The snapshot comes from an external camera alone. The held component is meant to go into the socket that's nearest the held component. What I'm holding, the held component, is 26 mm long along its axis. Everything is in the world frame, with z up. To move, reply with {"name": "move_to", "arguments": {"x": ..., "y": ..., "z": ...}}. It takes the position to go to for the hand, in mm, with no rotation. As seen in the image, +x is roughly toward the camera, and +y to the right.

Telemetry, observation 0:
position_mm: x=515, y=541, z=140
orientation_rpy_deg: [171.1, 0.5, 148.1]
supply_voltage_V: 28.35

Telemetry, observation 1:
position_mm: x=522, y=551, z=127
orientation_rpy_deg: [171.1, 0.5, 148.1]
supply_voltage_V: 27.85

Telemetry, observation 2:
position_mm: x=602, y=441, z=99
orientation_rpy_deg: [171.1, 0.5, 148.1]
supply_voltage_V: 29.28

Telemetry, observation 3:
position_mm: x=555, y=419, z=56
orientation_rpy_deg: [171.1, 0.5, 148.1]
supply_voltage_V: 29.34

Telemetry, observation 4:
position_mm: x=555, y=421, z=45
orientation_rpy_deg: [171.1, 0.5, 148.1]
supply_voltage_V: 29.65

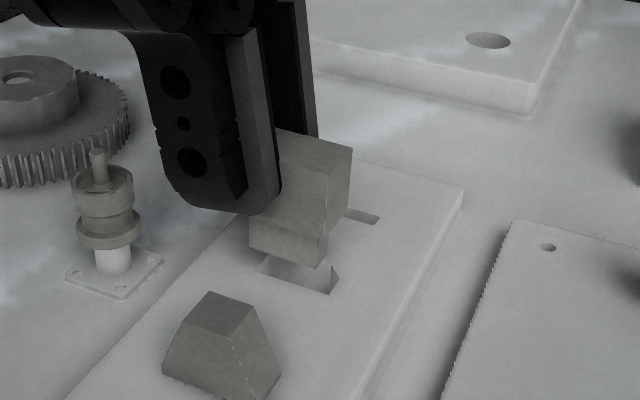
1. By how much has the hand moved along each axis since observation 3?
x=0, y=2, z=-11

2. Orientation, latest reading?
[171.1, 0.5, 148.1]

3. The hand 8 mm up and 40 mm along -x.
{"name": "move_to", "arguments": {"x": 515, "y": 421, "z": 53}}

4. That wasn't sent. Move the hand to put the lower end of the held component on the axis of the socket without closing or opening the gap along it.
{"name": "move_to", "arguments": {"x": 552, "y": 424, "z": 45}}
